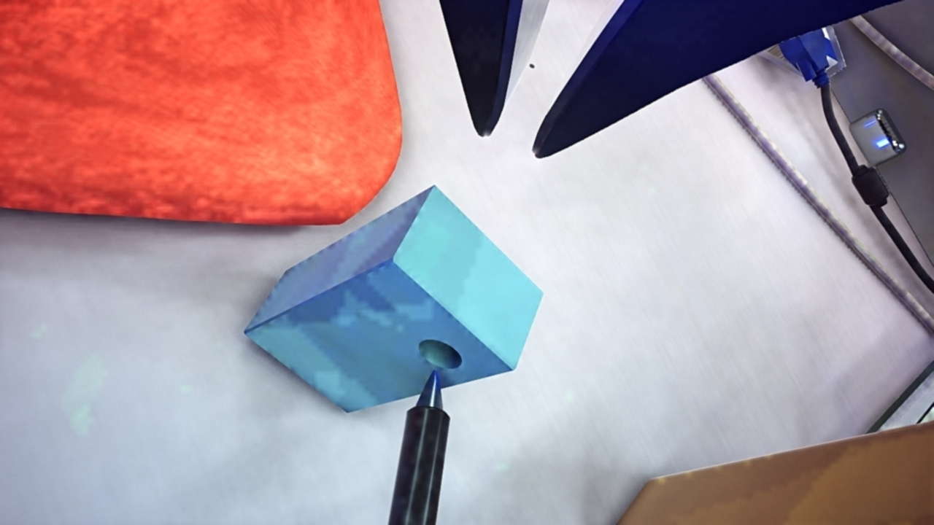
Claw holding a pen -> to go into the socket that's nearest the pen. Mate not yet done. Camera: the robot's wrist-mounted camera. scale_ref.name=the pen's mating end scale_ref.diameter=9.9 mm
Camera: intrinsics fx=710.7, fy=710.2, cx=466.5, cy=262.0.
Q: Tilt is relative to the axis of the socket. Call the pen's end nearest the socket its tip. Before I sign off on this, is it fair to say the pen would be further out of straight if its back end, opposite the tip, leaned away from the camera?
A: Yes
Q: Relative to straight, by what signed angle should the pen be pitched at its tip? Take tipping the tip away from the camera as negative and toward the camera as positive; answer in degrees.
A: -8.1°
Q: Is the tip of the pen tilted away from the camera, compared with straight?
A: No
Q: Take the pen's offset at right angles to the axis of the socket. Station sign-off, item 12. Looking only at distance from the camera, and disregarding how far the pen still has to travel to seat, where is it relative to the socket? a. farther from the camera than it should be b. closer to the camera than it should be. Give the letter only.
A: a
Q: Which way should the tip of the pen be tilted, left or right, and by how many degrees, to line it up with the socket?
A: Right, 15.1 degrees
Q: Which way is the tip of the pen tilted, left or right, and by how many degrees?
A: Left, 15.1 degrees
